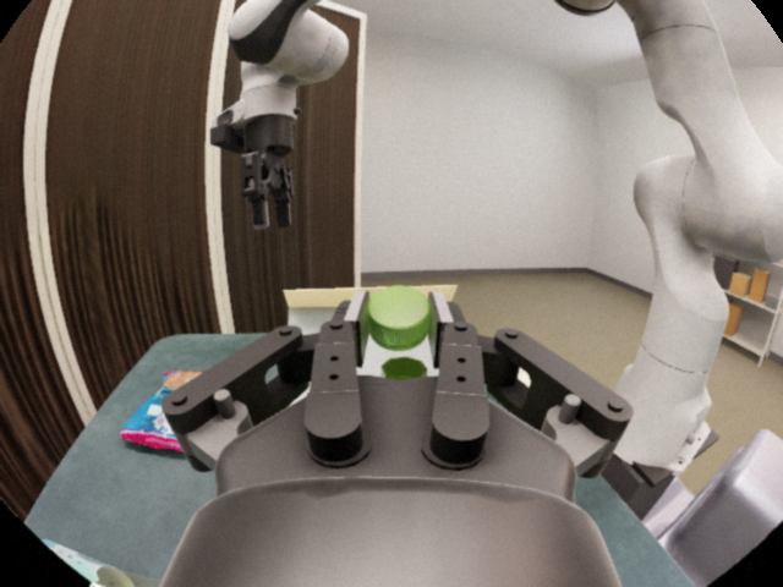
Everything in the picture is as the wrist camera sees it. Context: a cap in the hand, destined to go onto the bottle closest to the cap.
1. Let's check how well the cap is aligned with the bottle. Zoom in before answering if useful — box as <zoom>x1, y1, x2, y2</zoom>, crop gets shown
<zoom>310, 240, 450, 380</zoom>
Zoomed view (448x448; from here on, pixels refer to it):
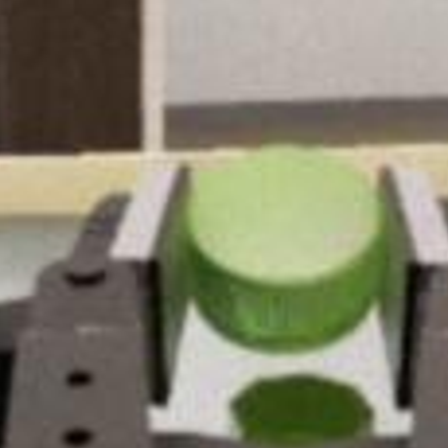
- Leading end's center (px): [283, 279]
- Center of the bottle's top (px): [301, 408]
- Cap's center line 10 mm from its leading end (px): [283, 235]
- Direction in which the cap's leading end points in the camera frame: [0.01, 0.73, 0.68]
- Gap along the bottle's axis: 23.8 mm
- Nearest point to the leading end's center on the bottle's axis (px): [307, 279]
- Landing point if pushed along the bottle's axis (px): [279, 407]

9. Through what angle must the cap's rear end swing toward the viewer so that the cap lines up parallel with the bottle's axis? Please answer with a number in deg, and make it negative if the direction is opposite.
-25

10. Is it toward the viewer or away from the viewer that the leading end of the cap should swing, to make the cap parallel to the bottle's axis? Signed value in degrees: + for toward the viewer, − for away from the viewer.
25
